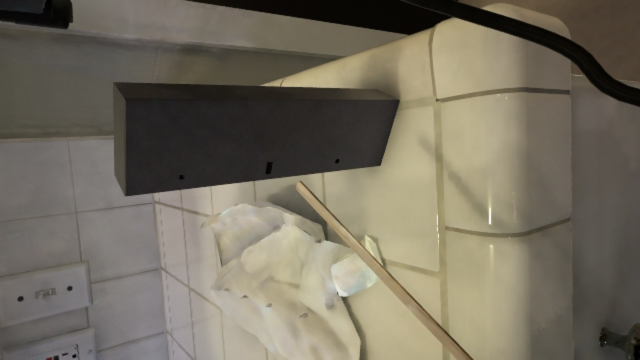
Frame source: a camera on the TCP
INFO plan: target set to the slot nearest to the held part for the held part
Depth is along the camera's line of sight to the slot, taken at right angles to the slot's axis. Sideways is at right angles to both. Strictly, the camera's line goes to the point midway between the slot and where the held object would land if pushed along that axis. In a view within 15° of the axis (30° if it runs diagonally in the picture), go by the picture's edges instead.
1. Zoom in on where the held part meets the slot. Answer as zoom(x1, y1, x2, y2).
zoom(250, 100, 380, 230)
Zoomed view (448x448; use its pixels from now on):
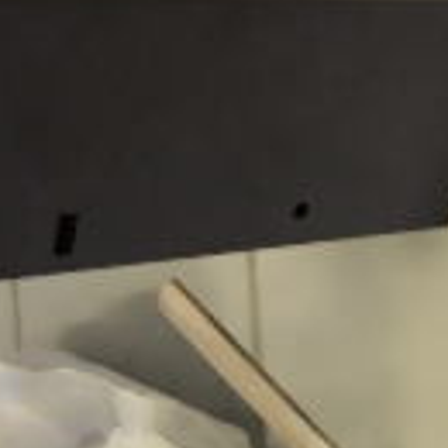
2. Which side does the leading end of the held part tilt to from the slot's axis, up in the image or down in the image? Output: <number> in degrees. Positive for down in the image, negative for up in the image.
-3
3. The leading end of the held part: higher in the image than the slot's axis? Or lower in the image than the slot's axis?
higher
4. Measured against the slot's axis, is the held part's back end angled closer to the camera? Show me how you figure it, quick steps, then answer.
If it were straight, the held part would be seen about 45° from end-on
It's seen about 65° from end-on
Its back end leans 65 - 45 = 20° farther from the camera, so its leading end points closer to the camera
Final answer: no
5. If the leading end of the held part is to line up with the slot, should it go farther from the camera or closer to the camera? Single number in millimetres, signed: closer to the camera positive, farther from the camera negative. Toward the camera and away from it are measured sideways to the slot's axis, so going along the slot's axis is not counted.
-3.5
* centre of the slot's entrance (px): [65, 235]
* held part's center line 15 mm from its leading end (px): [238, 366]
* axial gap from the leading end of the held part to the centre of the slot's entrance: 26.3 mm
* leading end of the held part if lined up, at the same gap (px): [158, 323]
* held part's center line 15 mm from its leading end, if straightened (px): [227, 347]
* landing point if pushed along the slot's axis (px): [70, 203]
